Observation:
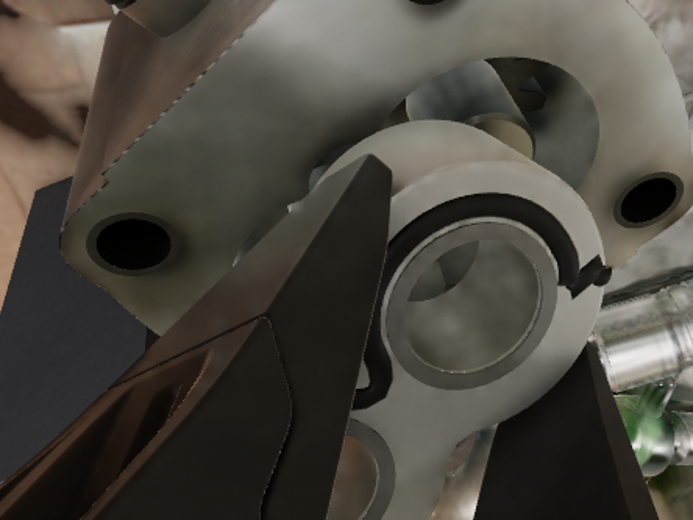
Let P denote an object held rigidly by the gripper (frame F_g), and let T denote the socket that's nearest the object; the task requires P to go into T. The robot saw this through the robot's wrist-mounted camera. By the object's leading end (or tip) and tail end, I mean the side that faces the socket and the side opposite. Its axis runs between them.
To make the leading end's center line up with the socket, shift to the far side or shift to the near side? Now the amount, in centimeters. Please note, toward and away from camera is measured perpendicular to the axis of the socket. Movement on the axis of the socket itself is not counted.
0.2 cm to the near side
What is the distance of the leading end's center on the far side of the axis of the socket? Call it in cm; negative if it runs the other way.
0.2
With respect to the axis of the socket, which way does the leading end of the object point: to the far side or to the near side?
far side
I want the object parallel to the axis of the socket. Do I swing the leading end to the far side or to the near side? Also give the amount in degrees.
19° to the near side
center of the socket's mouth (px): [412, 221]
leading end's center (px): [350, 319]
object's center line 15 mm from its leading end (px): [376, 371]
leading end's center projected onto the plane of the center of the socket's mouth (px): [336, 248]
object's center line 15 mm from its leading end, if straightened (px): [367, 399]
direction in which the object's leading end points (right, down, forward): [-0.31, -0.29, 0.90]
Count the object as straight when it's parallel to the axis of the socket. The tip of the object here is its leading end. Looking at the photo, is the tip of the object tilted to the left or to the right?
To the left.
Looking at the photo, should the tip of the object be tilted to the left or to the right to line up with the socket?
To the right.
